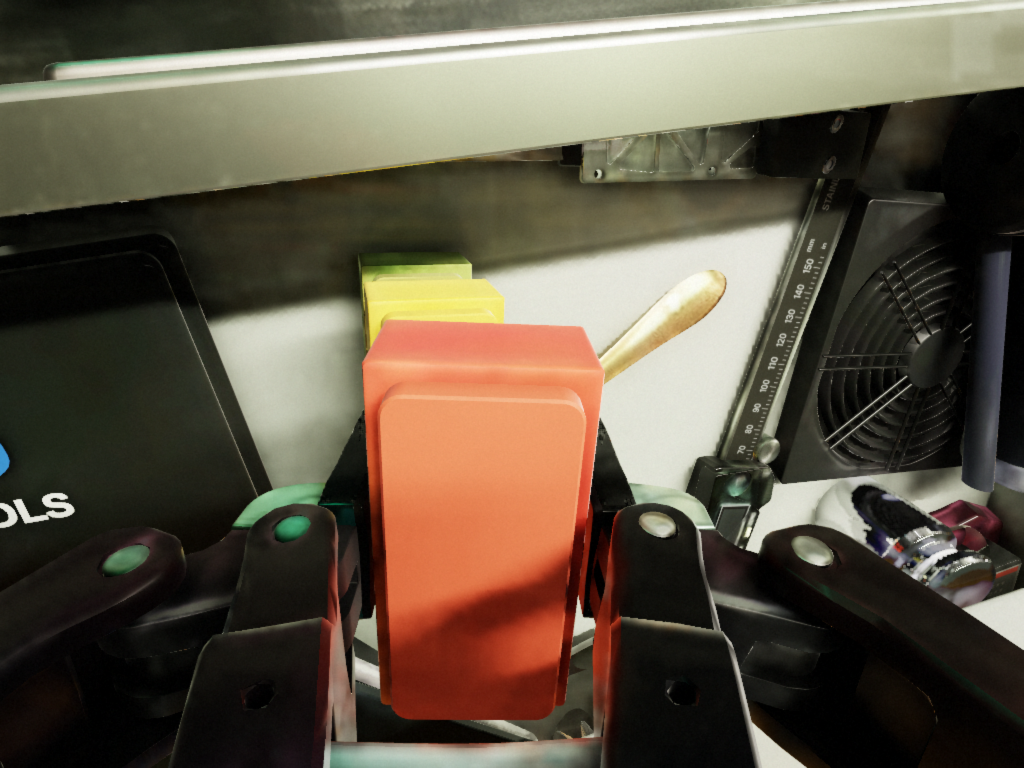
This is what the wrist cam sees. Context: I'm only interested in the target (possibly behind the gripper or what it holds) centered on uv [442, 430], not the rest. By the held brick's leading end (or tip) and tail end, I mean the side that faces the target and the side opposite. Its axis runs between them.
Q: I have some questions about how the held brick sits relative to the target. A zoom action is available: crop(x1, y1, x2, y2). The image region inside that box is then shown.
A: crop(200, 120, 820, 740)
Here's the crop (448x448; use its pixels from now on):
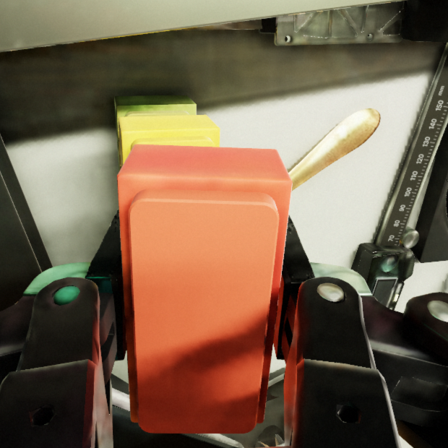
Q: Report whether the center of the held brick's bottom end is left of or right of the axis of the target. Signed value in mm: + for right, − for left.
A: 3.0
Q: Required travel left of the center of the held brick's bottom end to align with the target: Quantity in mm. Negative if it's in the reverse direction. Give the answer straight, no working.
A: 3.0
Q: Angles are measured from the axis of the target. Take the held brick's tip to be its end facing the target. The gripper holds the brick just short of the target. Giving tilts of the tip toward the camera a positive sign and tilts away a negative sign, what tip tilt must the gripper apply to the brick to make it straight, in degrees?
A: +4°
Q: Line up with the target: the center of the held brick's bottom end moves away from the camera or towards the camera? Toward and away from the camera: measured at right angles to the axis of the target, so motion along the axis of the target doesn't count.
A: away
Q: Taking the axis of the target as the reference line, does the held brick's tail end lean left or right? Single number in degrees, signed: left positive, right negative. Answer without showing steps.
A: 13
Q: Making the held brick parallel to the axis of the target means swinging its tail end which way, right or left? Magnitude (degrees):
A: 13° right
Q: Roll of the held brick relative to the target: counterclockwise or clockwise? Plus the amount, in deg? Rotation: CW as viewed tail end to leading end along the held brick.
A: 0°
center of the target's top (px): (175, 224)
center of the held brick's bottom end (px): (202, 267)
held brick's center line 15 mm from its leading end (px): (200, 305)
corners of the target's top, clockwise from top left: (129, 142), (217, 138), (212, 290), (137, 300)
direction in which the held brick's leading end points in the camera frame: [-0.03, -0.40, 0.92]
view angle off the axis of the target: 29°
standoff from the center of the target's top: 38.6 mm
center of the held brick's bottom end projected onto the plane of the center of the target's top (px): (177, 203)
